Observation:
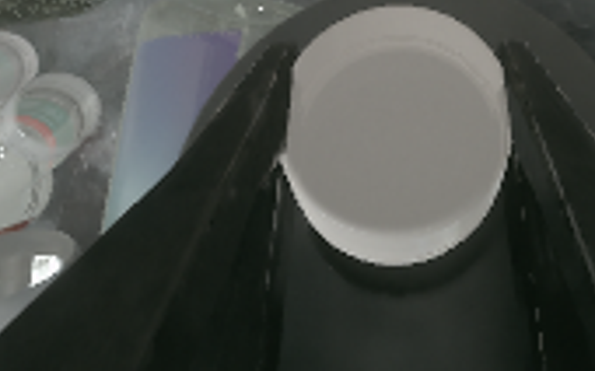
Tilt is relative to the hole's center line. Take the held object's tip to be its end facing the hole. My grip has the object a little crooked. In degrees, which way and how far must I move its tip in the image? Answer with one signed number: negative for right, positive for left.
-4°
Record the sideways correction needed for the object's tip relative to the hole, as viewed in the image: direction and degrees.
Right, 4°
